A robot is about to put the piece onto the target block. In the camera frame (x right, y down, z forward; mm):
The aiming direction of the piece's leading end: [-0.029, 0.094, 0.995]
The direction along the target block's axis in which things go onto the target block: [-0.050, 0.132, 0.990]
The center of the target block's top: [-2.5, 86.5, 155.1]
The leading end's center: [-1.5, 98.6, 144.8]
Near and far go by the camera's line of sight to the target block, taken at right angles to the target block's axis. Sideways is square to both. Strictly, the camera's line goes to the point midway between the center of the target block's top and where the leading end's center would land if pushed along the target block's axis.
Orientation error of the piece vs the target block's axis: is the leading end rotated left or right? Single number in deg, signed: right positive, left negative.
1
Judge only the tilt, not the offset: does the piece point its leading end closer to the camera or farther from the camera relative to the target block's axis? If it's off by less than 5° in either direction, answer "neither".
neither
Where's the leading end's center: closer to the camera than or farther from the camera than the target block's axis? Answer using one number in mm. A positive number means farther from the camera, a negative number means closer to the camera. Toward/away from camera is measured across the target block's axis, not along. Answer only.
13.4
